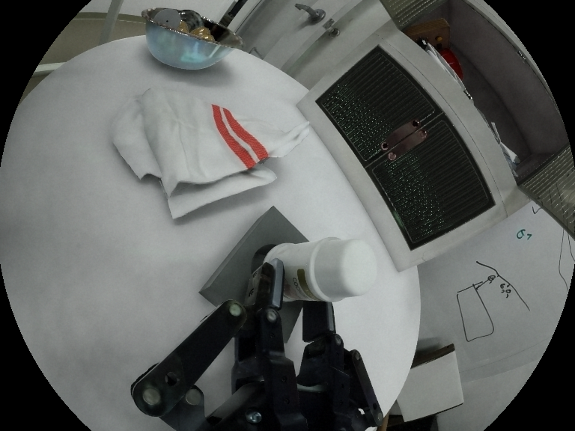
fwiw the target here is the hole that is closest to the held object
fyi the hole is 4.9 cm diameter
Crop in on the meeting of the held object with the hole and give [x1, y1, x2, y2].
[240, 170, 440, 370]
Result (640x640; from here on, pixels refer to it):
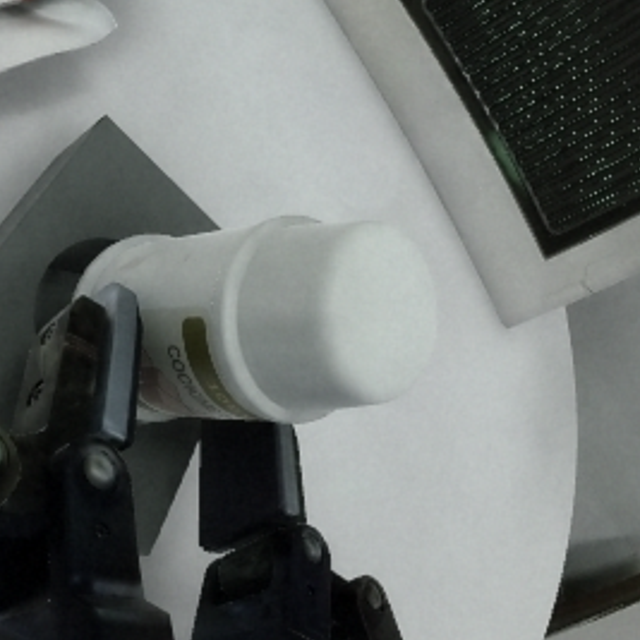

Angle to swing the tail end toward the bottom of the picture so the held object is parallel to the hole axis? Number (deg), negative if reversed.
-10

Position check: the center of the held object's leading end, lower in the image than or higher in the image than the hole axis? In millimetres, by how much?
2.6 mm lower

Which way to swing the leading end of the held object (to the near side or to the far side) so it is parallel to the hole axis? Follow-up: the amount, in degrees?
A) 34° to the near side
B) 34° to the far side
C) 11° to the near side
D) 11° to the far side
C
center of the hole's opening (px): (121, 329)
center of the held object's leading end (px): (152, 327)
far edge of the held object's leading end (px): (222, 300)
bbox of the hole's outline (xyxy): [34, 238, 195, 425]
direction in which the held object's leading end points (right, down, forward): [-0.53, 0.27, 0.81]
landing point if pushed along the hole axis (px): (127, 337)
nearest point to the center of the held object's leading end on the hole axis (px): (145, 319)
